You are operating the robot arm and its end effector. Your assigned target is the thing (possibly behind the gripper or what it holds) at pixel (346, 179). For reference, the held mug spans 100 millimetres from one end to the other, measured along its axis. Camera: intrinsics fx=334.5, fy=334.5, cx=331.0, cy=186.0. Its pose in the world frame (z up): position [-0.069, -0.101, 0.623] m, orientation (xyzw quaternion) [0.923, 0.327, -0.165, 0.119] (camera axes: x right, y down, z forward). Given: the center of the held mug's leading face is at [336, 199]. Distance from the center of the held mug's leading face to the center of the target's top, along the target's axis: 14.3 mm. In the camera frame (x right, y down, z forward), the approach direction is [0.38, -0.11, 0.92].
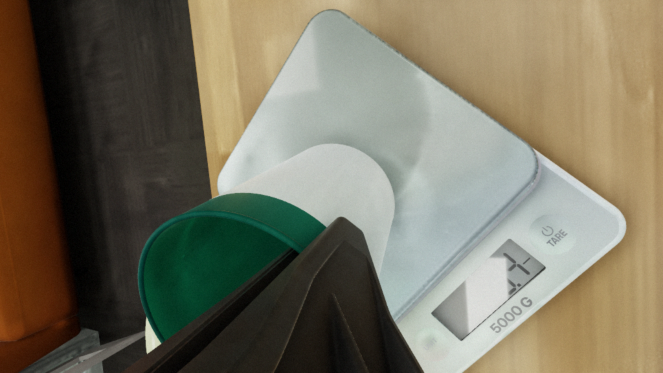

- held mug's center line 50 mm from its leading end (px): [302, 243]
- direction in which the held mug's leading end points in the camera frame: [0.31, -0.34, 0.89]
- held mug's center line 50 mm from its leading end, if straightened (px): [293, 217]
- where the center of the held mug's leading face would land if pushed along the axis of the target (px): [345, 196]
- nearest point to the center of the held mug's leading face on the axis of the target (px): [337, 181]
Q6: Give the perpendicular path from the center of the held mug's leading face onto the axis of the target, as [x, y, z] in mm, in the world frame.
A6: [-6.0, 8.7, 0.0]
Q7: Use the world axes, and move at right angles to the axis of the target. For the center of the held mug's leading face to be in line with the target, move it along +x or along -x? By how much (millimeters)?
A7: -x, 6 mm
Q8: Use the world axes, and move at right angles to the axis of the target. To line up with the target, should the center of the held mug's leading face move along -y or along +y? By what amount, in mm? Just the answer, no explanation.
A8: +y, 9 mm
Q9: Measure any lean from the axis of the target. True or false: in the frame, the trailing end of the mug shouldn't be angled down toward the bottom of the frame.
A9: True
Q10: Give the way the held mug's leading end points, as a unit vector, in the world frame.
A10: [-0.20, 0.14, -0.97]
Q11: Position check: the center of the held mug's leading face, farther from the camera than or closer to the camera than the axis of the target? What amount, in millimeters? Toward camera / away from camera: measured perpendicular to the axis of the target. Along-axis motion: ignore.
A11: farther, 4 mm
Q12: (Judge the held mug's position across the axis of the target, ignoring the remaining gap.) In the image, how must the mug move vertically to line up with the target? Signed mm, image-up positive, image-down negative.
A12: +10 mm
